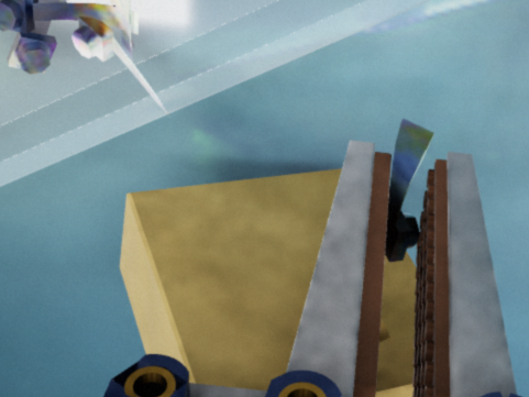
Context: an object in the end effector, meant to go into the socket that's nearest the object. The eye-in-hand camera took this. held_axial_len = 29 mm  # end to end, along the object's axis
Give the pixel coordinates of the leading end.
(394, 246)
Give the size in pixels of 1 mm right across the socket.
5.3
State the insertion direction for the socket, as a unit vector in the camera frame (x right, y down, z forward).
[-0.22, 0.82, 0.53]
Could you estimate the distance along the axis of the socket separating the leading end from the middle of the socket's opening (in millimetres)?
16.5
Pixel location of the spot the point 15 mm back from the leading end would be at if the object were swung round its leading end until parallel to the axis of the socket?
(412, 184)
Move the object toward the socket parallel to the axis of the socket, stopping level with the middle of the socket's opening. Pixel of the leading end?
(375, 309)
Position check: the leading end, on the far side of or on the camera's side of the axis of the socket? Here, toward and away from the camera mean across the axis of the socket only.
far side
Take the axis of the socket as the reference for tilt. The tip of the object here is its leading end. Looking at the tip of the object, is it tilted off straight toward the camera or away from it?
Away
